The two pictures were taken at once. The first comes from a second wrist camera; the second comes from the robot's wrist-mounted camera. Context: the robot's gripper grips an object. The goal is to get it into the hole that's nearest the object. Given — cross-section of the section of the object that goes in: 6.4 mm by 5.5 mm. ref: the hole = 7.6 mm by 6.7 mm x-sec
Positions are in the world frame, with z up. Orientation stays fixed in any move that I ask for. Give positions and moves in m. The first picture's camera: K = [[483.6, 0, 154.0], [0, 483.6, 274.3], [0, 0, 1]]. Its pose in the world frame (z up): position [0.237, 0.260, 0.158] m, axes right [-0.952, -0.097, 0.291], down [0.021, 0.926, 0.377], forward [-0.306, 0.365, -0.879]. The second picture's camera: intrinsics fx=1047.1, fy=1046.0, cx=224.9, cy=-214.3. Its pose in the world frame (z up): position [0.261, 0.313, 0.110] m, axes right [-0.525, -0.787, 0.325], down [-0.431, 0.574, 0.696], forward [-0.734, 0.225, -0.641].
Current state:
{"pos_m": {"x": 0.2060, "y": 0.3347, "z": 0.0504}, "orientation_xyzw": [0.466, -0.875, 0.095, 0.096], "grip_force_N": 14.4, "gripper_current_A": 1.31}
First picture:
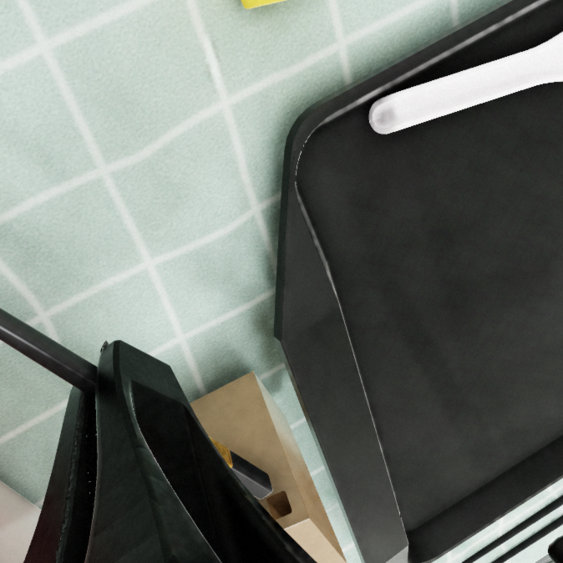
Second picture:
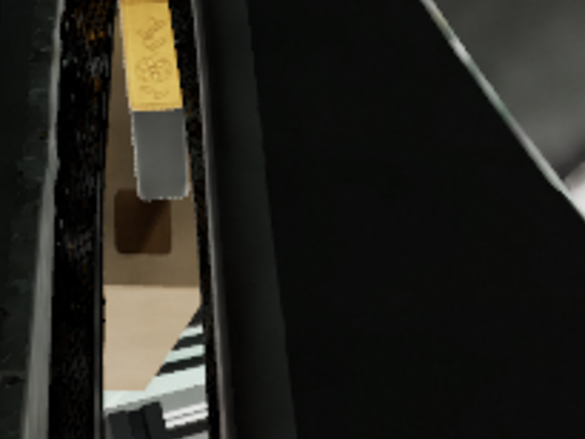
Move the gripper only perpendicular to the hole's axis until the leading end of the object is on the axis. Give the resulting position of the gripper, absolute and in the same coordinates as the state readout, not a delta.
{"x": 0.2062, "y": 0.3348, "z": 0.0511}
